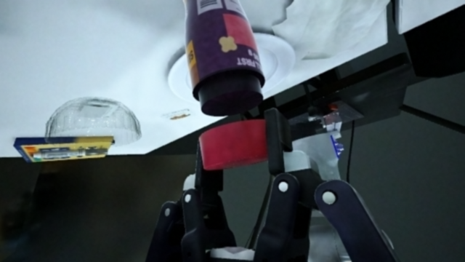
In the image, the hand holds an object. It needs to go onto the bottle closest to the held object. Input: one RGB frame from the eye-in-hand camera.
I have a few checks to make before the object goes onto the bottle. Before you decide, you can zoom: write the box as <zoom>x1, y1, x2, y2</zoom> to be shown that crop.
<zoom>180, 60, 310, 190</zoom>
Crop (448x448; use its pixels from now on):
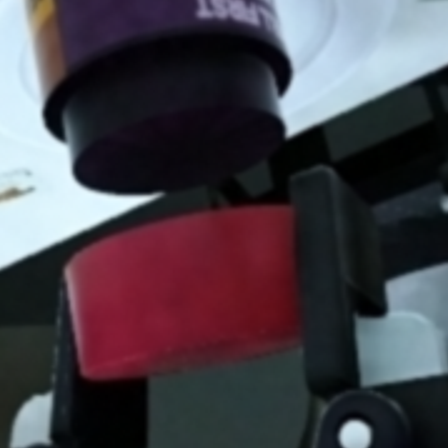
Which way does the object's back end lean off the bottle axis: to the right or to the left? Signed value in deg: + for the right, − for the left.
-1
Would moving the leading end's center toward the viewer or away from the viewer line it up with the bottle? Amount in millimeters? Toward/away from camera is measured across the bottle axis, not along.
toward, 0.3 mm
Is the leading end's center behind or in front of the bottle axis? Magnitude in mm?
behind, 0.3 mm
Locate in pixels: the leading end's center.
[197, 249]
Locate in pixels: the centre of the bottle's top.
[180, 156]
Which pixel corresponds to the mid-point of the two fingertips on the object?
[210, 224]
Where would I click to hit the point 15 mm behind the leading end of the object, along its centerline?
[212, 328]
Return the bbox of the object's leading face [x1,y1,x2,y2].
[65, 204, 328, 283]
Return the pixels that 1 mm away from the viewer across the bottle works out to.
1.8
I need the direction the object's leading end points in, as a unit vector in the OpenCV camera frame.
[-0.18, -0.95, 0.24]
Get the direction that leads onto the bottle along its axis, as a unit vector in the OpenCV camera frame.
[-0.19, -0.95, 0.24]
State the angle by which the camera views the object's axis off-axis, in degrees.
77 degrees
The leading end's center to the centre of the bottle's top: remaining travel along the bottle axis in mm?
18.7 mm
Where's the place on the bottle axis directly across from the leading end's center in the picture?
[199, 249]
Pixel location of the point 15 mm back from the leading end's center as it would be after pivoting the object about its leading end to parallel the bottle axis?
[213, 328]
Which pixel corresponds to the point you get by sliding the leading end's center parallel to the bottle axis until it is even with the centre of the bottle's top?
[178, 157]
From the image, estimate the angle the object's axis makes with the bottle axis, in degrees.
1 degree
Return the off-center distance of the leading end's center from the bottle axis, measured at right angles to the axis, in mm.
0.5 mm
